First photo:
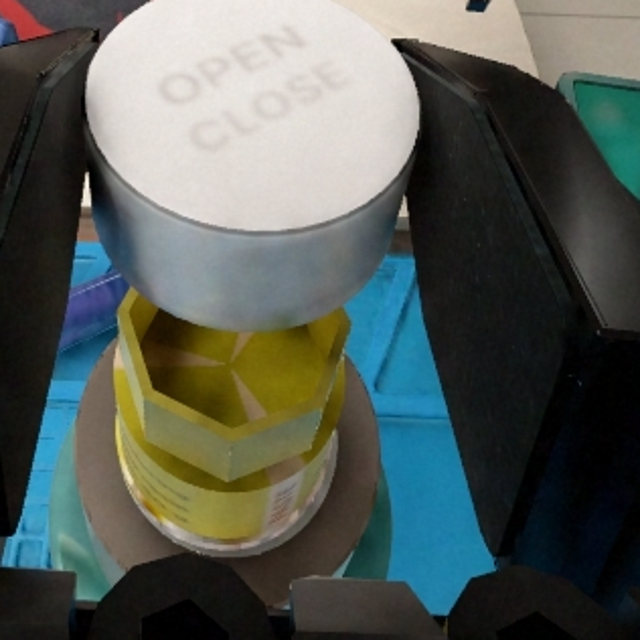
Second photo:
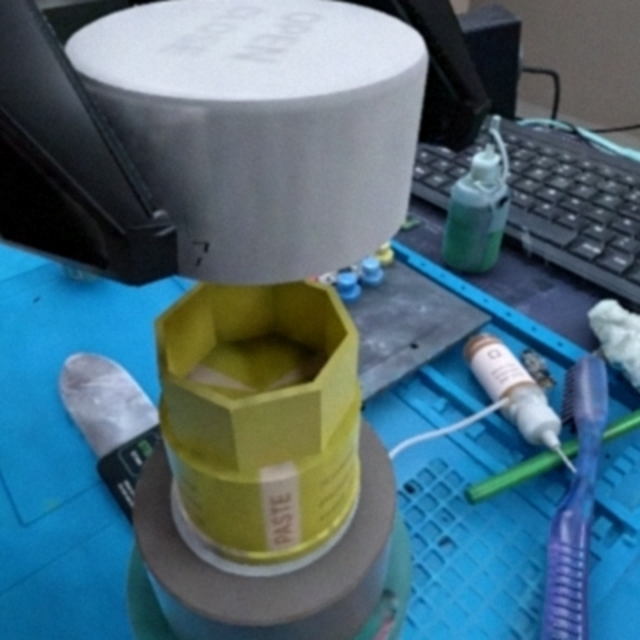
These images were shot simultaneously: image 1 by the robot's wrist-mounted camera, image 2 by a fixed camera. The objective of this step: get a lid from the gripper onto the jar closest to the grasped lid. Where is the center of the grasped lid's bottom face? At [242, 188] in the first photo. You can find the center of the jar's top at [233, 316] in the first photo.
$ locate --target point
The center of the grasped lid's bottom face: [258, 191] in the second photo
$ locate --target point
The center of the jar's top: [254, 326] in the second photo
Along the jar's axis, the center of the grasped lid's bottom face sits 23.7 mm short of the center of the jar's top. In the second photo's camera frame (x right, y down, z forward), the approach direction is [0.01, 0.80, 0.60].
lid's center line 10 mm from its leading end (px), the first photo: [247, 132]
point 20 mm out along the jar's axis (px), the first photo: [241, 234]
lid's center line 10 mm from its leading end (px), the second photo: [253, 107]
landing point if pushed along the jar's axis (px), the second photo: [269, 340]
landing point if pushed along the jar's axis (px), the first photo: [233, 290]
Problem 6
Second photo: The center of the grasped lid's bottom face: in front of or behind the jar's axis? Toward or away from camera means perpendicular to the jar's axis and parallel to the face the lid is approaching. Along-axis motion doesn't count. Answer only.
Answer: in front
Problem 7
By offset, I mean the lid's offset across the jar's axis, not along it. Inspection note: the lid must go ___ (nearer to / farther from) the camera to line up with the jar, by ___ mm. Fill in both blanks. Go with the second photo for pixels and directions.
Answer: Farther from, 3.1 mm
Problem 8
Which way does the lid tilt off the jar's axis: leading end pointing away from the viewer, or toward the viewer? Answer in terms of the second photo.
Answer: away
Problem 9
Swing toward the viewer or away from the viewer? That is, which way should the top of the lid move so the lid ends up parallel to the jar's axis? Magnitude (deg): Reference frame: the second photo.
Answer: 2° away
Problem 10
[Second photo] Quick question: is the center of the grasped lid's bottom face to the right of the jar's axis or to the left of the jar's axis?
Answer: right
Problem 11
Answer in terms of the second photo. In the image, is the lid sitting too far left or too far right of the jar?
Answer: Right
